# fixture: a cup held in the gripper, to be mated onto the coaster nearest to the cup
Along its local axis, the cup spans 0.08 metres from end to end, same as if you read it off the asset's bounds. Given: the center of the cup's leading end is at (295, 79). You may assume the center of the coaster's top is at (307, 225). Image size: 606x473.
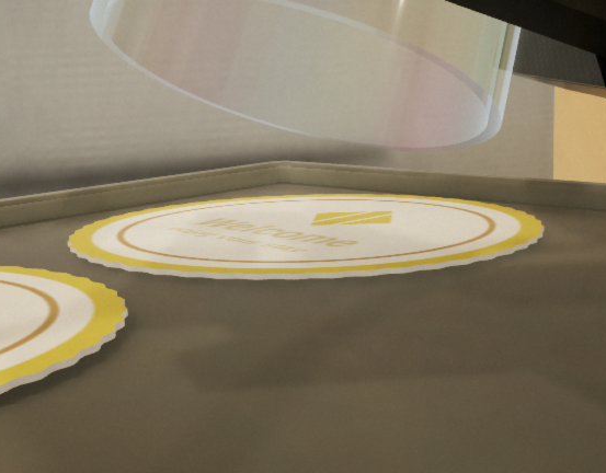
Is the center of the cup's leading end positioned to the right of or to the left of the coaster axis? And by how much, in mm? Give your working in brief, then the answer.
Leading end at (295, 79), coaster at (307, 225)
Gap along the axis ≈ 24.7 mm
Pushed straight on, it lands at (299, 223)
Its miss has a component of 7.3 px to the left
Scale that way ≈ 5.8 px/mm
Offset = 7.3 / 5.8 = 1.3 mm
So: left, 1.3 mm

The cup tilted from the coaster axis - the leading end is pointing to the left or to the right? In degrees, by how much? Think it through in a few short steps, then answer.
Leading end at (295, 79)
10 mm back along its center line: (310, 25)
If it were straight, that would be at (293, 19)
The difference has a component of 16.5 px to the right
At about 5.89 px/mm, that's 16.5 / 5.89 = 2.8 mm
Its top leans asin(2.8 / 10) = 16° that way, so its leading end points to the left
So: left, 16°

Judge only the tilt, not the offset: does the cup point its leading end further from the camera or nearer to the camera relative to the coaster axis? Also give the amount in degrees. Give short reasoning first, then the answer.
If it were straight, the cup would be seen about 88° from end-on
It's seen about 107° from end-on
Its top leans 107 - 88 = 19° further from the camera, so its leading end points nearer to the camera
So: nearer, 19°

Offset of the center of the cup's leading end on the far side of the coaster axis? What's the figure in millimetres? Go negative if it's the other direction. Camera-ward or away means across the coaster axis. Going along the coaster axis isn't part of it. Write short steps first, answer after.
Leading end at (295, 79), coaster at (307, 225)
Gap along the axis ≈ 24.7 mm
Pushed straight on, it lands at (299, 223)
Its miss has a component of 2.8 px further from the camera
Scale that way ≈ 0.94 px/mm
Offset = 2.8 / 0.94 = 3.0 mm
So: 3.0
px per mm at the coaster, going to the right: 5.8
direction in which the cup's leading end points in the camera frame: [-0.25, 0.95, -0.17]
